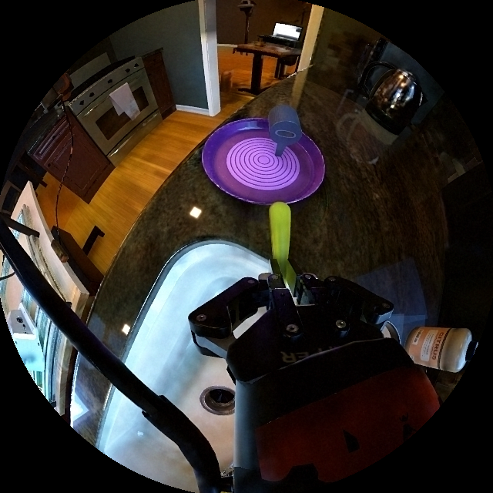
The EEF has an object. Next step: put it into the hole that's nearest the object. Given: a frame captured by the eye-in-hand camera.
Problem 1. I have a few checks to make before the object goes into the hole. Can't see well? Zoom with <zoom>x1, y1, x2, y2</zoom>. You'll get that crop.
<zoom>180, 80, 410, 310</zoom>
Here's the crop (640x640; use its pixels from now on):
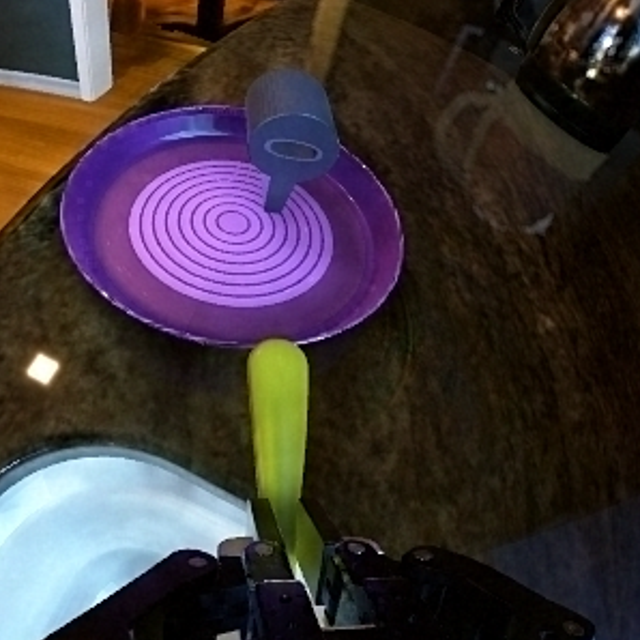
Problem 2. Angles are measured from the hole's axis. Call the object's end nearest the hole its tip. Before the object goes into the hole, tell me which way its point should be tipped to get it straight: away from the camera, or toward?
Away
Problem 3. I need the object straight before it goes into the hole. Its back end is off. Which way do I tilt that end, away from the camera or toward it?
Toward the camera.
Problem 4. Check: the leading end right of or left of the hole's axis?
left
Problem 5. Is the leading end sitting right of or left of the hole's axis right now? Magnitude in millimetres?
left, 13.6 mm
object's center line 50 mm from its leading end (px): (278, 472)
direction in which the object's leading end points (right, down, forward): [0.01, -1.00, 0.03]
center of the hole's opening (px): (293, 150)
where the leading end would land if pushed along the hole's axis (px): (266, 151)
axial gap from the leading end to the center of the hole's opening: 113.1 mm
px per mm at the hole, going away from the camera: 1.5
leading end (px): (277, 338)
